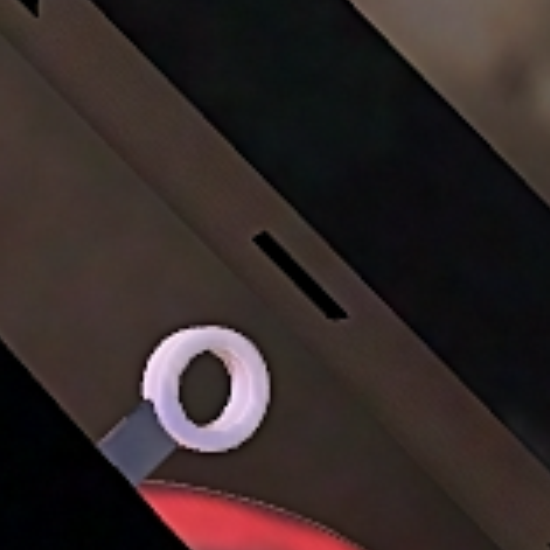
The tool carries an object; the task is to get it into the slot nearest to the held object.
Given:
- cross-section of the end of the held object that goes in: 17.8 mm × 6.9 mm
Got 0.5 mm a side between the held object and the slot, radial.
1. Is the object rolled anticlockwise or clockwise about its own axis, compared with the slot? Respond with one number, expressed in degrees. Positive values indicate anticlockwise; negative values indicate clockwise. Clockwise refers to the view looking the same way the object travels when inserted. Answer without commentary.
-12
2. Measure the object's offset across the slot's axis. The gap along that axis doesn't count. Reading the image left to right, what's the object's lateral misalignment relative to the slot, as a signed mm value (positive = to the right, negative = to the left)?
+2 mm
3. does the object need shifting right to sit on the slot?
no
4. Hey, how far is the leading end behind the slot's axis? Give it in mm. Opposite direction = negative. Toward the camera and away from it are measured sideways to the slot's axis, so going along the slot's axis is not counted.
-3
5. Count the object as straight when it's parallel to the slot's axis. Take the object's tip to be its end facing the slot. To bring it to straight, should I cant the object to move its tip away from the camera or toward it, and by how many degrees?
Tip toward the camera, 4°
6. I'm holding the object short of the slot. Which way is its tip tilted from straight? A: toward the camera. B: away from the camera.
B
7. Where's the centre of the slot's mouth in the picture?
(299, 276)
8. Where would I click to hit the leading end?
(247, 347)
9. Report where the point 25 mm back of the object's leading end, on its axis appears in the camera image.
(126, 464)
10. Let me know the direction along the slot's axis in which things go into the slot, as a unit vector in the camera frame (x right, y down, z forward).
[0.71, -0.69, 0.18]
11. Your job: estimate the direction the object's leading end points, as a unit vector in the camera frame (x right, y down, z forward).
[0.71, -0.66, 0.25]
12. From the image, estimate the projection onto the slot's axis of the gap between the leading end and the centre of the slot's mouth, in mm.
14 mm
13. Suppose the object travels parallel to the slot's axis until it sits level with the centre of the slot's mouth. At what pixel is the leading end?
(312, 281)
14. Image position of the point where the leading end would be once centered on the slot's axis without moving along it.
(235, 340)
